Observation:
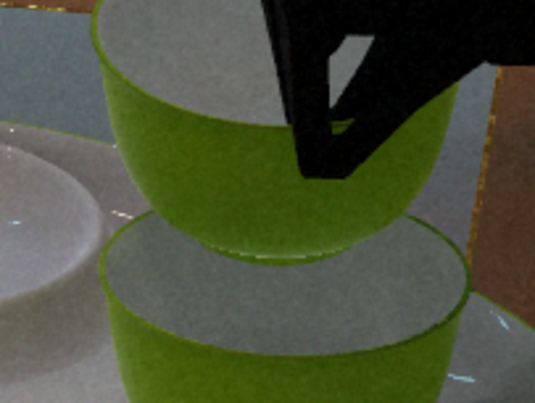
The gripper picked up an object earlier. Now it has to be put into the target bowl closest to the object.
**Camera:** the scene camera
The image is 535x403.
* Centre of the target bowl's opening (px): (285, 268)
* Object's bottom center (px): (275, 210)
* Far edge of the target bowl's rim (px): (288, 191)
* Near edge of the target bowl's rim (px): (282, 354)
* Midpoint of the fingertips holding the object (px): (319, 167)
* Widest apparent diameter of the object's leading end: 194 px
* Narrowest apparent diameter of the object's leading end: 108 px
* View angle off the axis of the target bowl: 63°
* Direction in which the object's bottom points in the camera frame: [-0.04, 0.77, 0.63]
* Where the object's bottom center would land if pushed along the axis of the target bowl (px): (275, 226)
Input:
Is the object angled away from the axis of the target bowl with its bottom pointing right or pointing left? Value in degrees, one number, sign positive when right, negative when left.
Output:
0
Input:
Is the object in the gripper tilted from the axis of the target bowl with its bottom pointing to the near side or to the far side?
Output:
Far side
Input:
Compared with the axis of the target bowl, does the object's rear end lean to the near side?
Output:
Yes
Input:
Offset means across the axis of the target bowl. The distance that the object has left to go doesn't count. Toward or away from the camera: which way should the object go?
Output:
Toward the camera
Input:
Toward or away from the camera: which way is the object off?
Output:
Away from the camera
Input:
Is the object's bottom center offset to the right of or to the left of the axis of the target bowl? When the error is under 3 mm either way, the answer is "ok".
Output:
Left
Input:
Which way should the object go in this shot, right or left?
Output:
It should go right.
